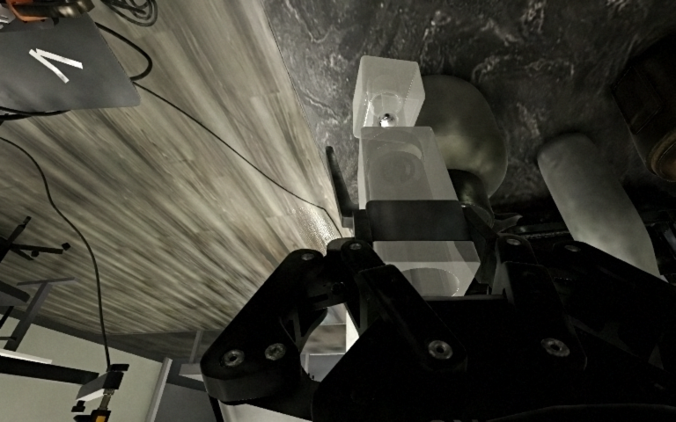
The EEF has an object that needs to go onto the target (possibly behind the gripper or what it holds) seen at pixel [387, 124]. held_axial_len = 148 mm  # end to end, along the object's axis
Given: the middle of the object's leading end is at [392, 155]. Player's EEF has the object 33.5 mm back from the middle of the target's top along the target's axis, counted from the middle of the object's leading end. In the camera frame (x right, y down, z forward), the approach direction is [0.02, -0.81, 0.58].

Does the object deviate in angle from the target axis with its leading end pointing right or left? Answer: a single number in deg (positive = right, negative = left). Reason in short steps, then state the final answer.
Leading end at [392, 155]
50 mm back along its center line: [402, 206]
If it were straight, that would be at [398, 213]
The difference has a component of 4.1 px right
At about 1.7 px/mm, that's 4.1 / 1.7 = 2.4 mm
Its back end leans asin(2.4 / 50) = 3° that way, so its leading end points left
Final answer: -3

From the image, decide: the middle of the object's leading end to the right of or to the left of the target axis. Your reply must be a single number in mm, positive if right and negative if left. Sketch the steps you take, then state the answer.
Leading end at [392, 155], target at [387, 124]
Gap along the axis ≈ 33.5 mm
Pushed straight on, it lands at [388, 123]
Its miss has a component of 0.9 px right
Scale that way ≈ 1.34 px/mm
Offset = 0.9 / 1.34 = 0.7 mm
Final answer: +0.7

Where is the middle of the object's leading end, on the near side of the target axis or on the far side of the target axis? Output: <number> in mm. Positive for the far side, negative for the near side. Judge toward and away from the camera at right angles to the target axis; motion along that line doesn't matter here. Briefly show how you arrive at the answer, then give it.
Leading end at [392, 155], target at [387, 124]
Gap along the axis ≈ 33.5 mm
Pushed straight on, it lands at [388, 123]
Its miss has a component of 0.3 px to the near side
Scale that way ≈ 1.04 px/mm
Offset = 0.3 / 1.04 = 0.3 mm
Final answer: -0.3

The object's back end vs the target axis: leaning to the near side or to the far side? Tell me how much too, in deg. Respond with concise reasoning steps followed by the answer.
Leading end at [392, 155]
50 mm back along its center line: [402, 206]
If it were straight, that would be at [398, 213]
The difference has a component of 5.9 px to the near side
At about 0.97 px/mm, that's 5.9 / 0.97 = 6.1 mm
Its back end leans asin(6.1 / 50) = 7° that way, so its leading end points to the far side
Final answer: 7 deg to the near side

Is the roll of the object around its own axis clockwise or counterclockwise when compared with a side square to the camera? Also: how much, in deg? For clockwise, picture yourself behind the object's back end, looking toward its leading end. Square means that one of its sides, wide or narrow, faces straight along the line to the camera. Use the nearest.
15 deg clockwise

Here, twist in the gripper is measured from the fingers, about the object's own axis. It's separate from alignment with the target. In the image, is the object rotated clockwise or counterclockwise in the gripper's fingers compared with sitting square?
clockwise

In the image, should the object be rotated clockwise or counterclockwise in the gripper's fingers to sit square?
counterclockwise
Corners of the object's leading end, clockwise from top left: [360, 125], [433, 125], [419, 180], [357, 180]
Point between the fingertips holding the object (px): [409, 222]
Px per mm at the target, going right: 1.3
